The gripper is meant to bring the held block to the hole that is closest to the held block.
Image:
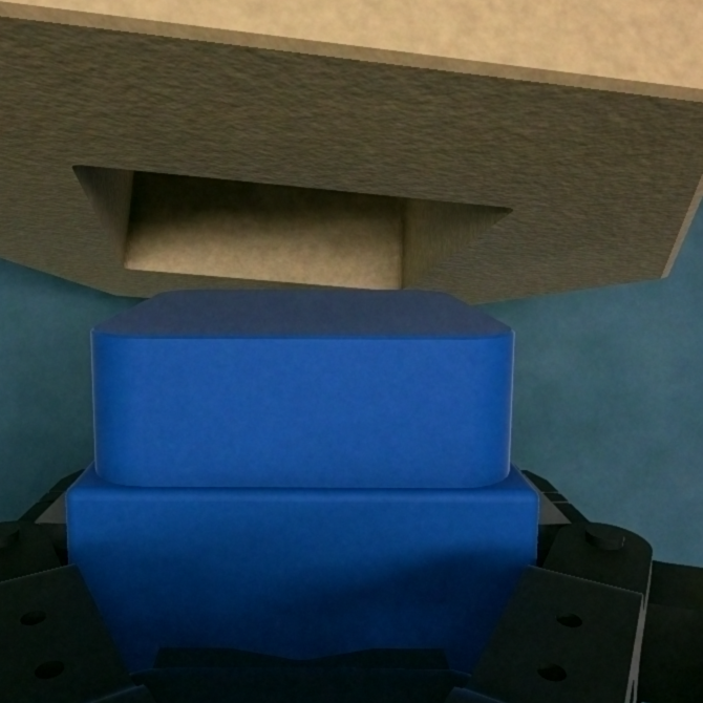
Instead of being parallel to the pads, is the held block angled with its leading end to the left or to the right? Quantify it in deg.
0°

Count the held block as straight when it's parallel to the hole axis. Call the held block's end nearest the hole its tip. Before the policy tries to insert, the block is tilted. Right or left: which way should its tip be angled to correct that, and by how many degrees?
Right, 3 degrees

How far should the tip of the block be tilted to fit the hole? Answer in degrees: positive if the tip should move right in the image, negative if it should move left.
+3°

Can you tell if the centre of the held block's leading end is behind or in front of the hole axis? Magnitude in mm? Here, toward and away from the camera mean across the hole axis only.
11.2 mm in front

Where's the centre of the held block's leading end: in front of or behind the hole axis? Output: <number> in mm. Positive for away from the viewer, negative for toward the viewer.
-11.2

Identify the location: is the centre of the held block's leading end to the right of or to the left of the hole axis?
right

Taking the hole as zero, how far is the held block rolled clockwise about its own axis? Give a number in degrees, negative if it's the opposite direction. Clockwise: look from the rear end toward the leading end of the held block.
-8

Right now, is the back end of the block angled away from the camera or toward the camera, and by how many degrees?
Away from the camera, 18 degrees

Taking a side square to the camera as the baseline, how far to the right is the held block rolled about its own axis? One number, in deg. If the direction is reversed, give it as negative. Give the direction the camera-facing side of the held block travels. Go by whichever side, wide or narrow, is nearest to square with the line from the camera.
0
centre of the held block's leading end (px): (303, 306)
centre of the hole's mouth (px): (279, 244)
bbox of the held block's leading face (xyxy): [72, 288, 531, 336]
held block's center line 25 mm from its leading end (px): (302, 447)
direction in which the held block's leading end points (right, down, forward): [0.00, -0.99, -0.12]
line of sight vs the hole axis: 75°
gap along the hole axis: 13.8 mm
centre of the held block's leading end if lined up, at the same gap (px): (274, 315)
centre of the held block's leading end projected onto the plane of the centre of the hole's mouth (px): (307, 229)
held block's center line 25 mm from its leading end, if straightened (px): (294, 456)
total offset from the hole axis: 12.2 mm
